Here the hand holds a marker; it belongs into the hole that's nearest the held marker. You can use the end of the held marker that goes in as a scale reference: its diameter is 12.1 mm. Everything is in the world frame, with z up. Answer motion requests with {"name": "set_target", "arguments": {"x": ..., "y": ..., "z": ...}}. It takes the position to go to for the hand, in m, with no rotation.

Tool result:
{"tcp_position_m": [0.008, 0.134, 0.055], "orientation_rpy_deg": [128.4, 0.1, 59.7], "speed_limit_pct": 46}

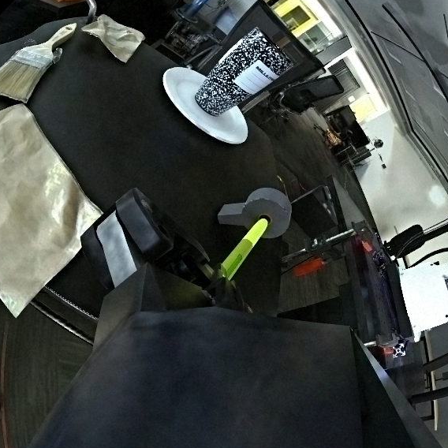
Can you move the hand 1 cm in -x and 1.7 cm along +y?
{"name": "set_target", "arguments": {"x": -0.002, "y": 0.151, "z": 0.055}}
